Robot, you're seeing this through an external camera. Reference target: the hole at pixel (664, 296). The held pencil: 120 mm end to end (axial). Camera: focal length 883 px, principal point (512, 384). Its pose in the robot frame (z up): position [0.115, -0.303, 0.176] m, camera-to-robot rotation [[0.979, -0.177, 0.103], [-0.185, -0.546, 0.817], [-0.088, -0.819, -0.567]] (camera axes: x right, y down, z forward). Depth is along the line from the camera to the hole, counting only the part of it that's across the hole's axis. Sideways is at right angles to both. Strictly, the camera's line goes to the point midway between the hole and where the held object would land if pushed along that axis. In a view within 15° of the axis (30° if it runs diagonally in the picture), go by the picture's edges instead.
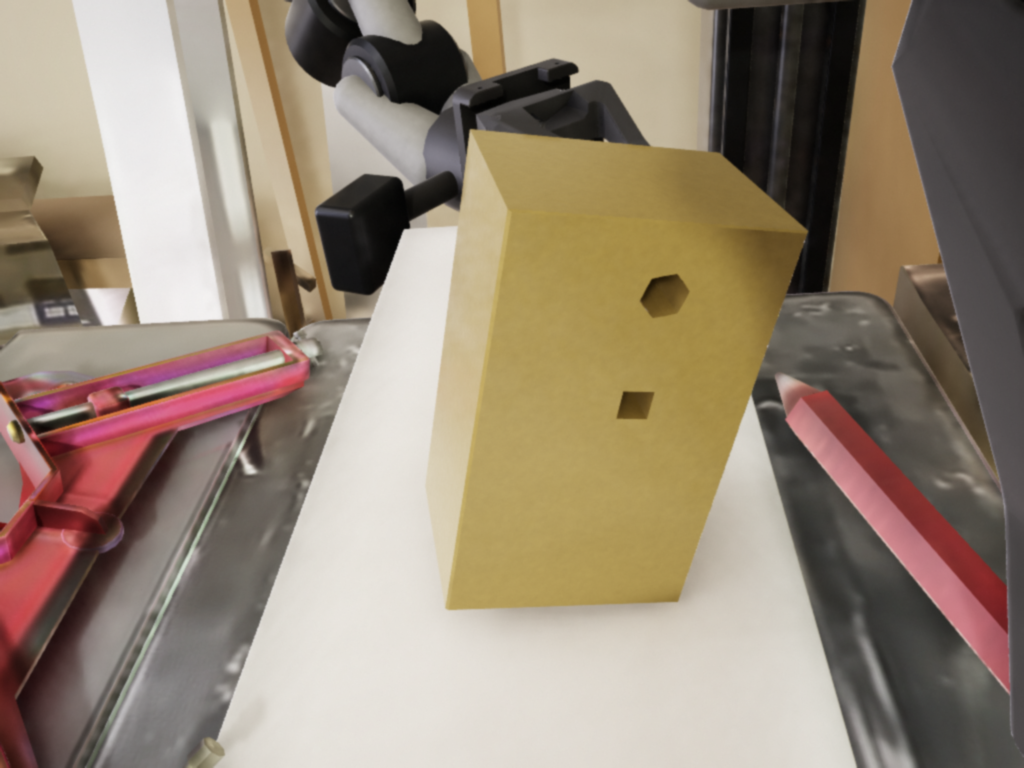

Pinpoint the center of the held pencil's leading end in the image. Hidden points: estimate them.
(776, 373)
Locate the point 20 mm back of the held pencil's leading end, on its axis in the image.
(849, 456)
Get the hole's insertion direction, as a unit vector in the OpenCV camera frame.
[-0.19, -0.55, 0.82]
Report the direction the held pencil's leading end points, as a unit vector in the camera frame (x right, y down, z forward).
[-0.28, -0.59, 0.75]
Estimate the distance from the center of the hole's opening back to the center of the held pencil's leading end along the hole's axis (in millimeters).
22.8
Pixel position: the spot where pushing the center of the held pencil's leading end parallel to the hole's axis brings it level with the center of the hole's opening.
(721, 304)
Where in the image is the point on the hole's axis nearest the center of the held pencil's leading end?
(713, 365)
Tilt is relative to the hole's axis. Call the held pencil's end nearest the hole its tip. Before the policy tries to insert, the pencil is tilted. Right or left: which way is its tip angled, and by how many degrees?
Left, 1.9 degrees
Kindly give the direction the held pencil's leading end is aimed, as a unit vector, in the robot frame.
[-0.09, 0.99, 0.08]
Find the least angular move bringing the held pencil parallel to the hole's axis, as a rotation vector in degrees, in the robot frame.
[-5, 0, -5]
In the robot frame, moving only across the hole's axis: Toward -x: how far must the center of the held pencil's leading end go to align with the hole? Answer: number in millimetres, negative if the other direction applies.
10.5
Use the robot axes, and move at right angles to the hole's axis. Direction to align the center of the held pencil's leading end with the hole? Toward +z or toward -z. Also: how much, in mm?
3.6 mm +z
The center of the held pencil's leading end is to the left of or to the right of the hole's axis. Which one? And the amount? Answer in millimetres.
7.0 mm right
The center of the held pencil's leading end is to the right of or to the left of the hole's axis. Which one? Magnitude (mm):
7.0 mm right
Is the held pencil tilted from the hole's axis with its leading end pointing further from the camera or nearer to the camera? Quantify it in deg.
6.9° nearer
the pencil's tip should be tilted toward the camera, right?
no
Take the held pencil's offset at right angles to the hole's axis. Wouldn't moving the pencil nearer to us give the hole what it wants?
Yes
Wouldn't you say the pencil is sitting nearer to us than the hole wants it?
No
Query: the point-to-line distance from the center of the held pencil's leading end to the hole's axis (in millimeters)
11.1
